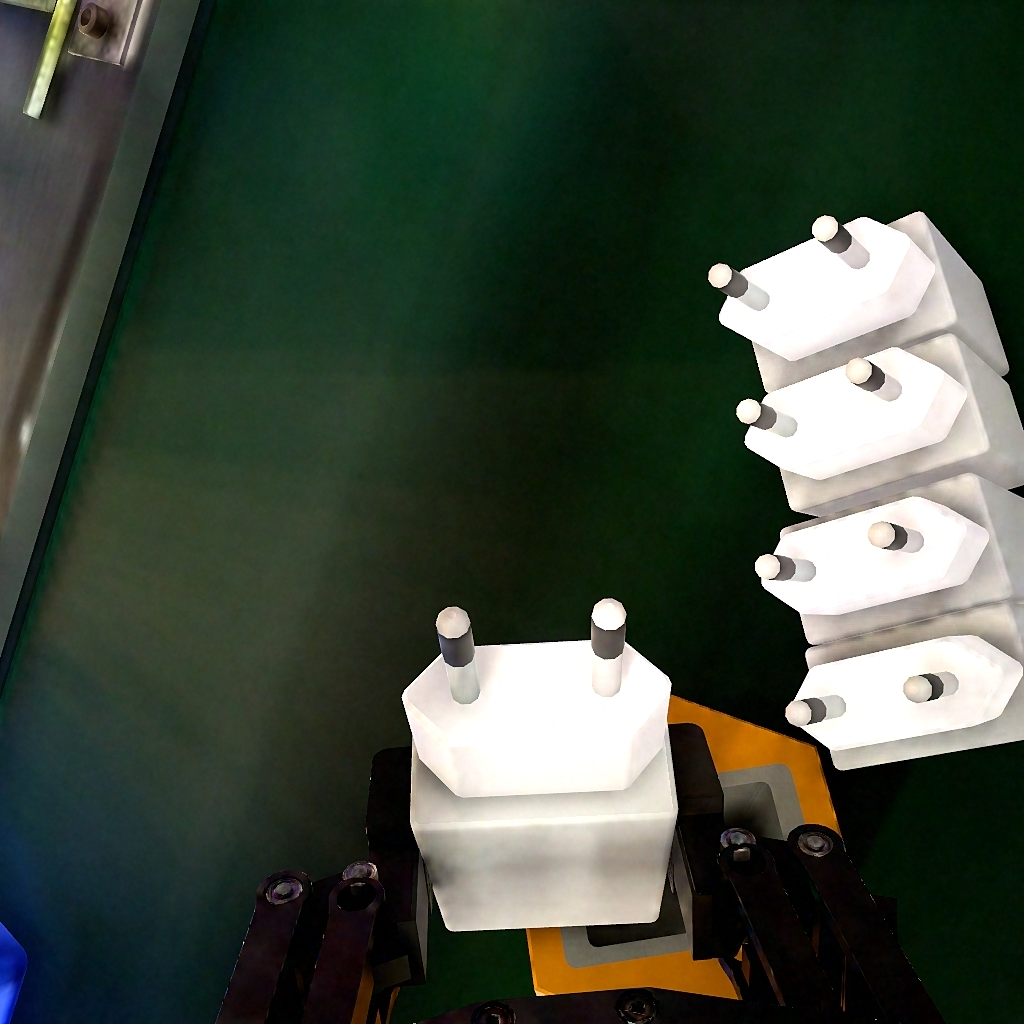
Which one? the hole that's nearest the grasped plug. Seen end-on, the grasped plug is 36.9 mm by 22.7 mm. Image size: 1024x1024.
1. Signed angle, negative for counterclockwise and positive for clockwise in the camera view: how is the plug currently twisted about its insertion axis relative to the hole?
6°
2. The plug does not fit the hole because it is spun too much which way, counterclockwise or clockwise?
clockwise
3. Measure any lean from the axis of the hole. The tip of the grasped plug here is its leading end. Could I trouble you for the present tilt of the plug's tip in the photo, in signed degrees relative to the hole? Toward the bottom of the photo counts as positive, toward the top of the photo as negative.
+8°
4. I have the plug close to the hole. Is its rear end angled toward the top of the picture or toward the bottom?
Top
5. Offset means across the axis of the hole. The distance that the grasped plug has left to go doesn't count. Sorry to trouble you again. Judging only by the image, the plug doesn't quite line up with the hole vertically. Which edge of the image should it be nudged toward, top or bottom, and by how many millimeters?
Top, 0.9 mm
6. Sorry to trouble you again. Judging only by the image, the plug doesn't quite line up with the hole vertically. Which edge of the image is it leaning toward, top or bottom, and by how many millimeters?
Bottom, 0.9 mm
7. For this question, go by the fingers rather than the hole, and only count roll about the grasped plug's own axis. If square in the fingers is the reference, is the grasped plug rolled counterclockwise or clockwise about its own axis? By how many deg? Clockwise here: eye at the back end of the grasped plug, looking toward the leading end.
Clockwise, 3°
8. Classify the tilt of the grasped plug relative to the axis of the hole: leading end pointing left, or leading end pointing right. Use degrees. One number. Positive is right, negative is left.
0
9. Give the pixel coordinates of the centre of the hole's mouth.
[681, 861]
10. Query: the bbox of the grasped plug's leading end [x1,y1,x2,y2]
[445, 797, 659, 933]
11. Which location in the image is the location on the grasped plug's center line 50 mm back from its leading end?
[540, 742]
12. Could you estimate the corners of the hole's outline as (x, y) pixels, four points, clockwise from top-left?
[566, 811], [768, 780], [803, 914], [589, 948]
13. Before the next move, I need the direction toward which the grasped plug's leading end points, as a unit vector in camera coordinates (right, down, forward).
[0.05, 0.60, 0.80]
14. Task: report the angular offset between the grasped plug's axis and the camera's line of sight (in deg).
19°
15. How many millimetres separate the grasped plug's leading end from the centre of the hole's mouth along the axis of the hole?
Hard to tell when looking along the axis: probably 0 to 12 mm. A side view would settle it.
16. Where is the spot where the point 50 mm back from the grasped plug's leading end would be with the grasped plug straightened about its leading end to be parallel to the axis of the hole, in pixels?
[540, 792]
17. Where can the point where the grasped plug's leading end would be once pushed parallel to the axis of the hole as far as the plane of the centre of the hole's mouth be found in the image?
[549, 868]
